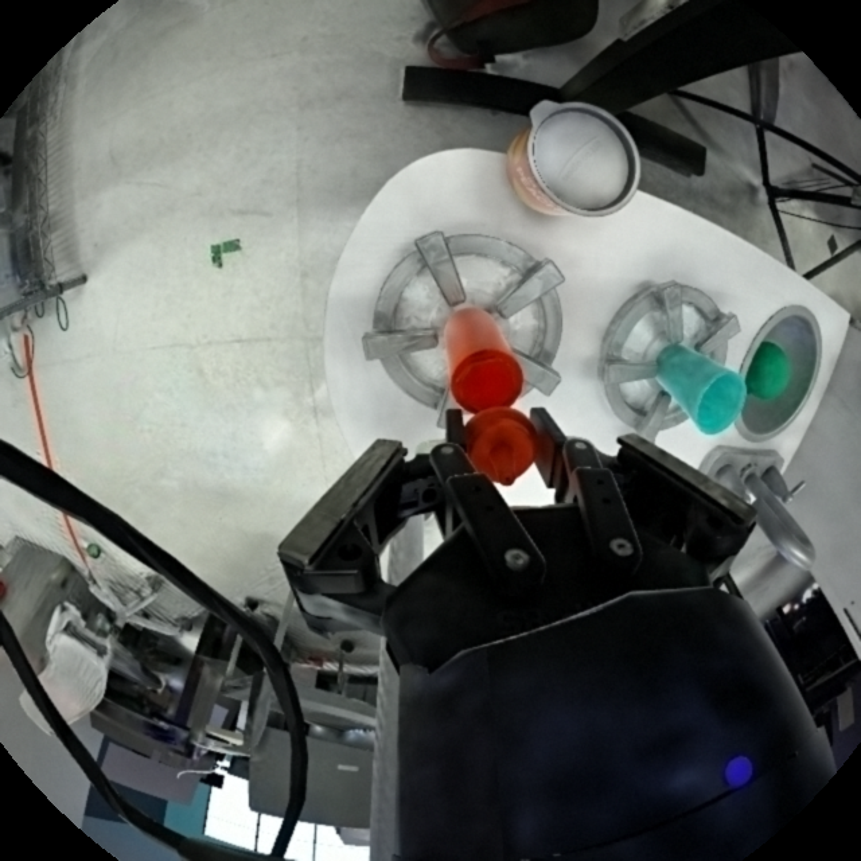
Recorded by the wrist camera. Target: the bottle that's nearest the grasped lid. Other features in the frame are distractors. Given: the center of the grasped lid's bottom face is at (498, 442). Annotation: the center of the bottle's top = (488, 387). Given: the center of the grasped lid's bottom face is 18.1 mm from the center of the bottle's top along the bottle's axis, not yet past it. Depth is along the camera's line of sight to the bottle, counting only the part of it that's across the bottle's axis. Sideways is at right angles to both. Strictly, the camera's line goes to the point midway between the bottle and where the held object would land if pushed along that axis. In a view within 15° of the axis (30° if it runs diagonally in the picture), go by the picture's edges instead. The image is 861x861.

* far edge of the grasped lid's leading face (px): (508, 474)
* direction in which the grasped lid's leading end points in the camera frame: [0.02, -0.39, 0.92]
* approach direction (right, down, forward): [-0.01, -0.54, 0.84]
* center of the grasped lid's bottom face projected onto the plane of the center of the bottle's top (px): (492, 422)
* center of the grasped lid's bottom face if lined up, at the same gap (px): (495, 406)
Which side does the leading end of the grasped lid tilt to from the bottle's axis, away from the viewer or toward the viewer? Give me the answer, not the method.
away
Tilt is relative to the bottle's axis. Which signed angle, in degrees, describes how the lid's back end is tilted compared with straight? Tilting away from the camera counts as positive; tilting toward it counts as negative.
-9°
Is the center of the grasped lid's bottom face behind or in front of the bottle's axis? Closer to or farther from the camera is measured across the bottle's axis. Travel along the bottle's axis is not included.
behind
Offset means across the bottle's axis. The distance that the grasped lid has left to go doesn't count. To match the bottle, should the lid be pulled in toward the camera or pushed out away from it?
Pulled in
